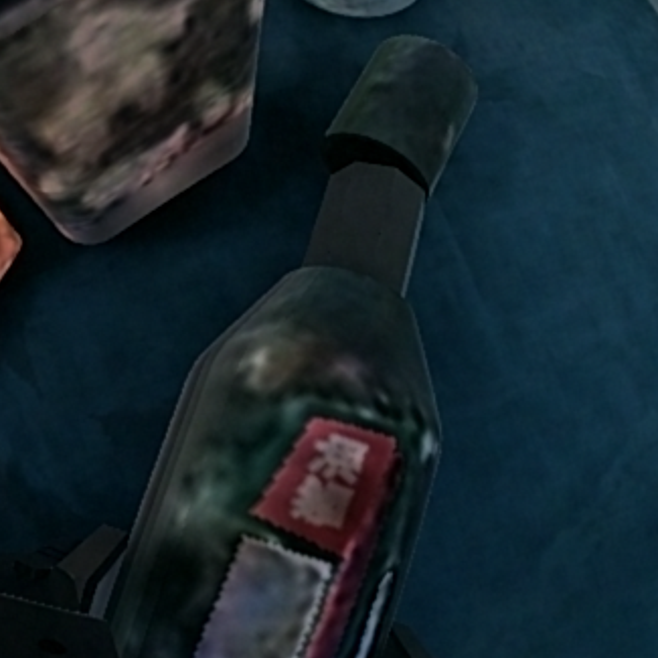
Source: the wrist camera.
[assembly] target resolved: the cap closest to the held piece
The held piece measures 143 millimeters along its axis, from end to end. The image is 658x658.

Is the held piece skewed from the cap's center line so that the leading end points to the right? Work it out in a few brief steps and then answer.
Leading end at (377, 194)
50 mm back along its center line: (318, 399)
If it were straight, that would be at (272, 389)
The difference has a component of 43.2 px to the right
At about 5.07 px/mm, that's 43.2 / 5.07 = 8.5 mm
Its rear end leans asin(8.5 / 50) = 10° that way, so its leading end points to the left
=> no
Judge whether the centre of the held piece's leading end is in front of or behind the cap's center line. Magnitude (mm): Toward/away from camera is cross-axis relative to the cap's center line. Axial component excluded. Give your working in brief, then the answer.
Leading end at (377, 194), cap at (373, 172)
Gap along the axis ≈ 5.3 mm
Pushed straight in, it lands at (387, 176)
Its miss has a component of 3.3 px toward the viewer
Scale that way ≈ 2.1 px/mm
Offset = 3.3 / 2.1 = 1.6 mm
=> 1.6 mm in front
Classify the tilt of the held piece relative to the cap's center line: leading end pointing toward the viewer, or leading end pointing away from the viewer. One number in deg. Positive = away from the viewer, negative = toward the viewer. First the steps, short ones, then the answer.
If it were straight, the held piece would be seen about 63° from end-on
It's seen about 53° from end-on
Its rear end leans 63 - 53 = 10° toward the viewer, so its leading end points away from the viewer
=> 10
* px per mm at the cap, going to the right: 4.5
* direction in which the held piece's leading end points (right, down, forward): [0.32, -0.92, 0.21]
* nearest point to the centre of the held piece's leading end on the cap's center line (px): (364, 190)
